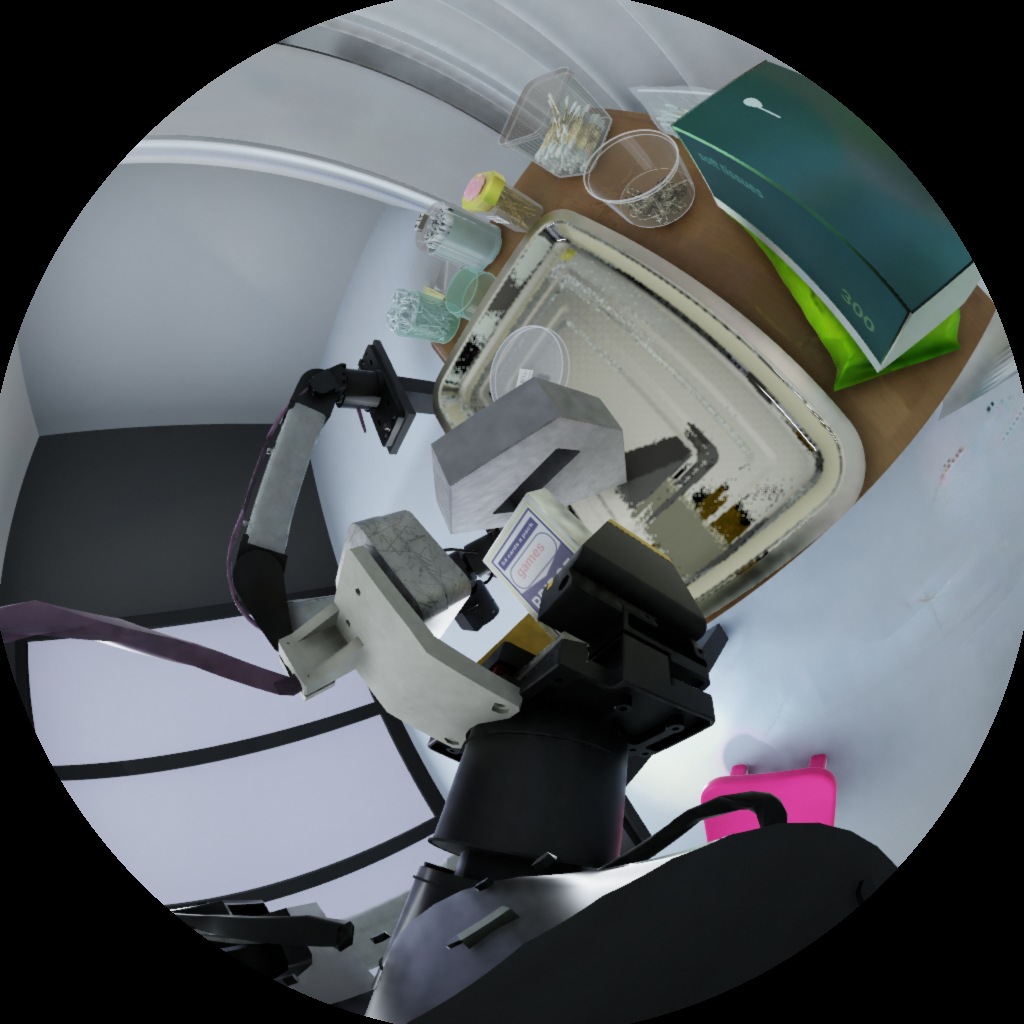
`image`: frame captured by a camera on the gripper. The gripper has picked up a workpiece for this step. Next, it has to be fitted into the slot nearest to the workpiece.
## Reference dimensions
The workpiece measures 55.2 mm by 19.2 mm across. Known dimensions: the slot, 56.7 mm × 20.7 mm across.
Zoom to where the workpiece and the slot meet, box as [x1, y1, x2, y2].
[400, 410, 650, 660]
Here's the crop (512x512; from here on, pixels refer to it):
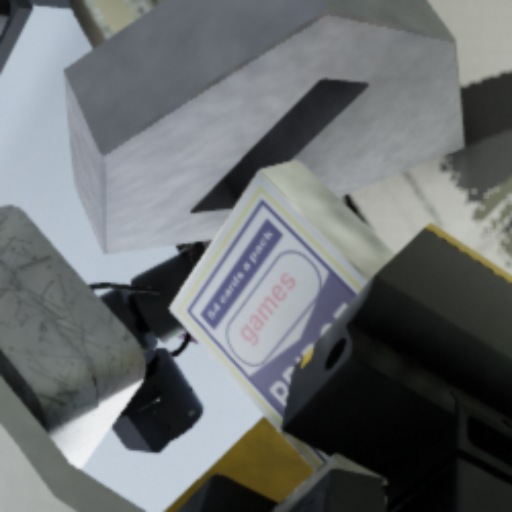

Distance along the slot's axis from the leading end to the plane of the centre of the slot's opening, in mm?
8 mm

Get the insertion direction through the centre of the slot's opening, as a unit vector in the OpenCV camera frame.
[-0.43, -0.83, 0.34]

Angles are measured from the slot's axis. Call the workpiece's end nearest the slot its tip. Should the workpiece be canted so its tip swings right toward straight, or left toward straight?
Right

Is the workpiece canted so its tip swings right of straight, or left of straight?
Left

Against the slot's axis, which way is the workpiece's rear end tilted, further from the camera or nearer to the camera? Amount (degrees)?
0.1° nearer

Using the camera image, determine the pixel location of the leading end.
(229, 236)

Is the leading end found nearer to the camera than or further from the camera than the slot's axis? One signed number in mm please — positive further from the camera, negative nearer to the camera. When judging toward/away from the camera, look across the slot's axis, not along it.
19

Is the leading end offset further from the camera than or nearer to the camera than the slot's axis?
further

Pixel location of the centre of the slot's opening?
(276, 150)

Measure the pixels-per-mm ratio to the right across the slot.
3.9

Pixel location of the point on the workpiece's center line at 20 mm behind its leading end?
(277, 286)

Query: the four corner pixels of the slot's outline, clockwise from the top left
(321, 78), (371, 83), (240, 208), (187, 213)

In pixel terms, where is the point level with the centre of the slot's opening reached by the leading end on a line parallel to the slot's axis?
(216, 210)
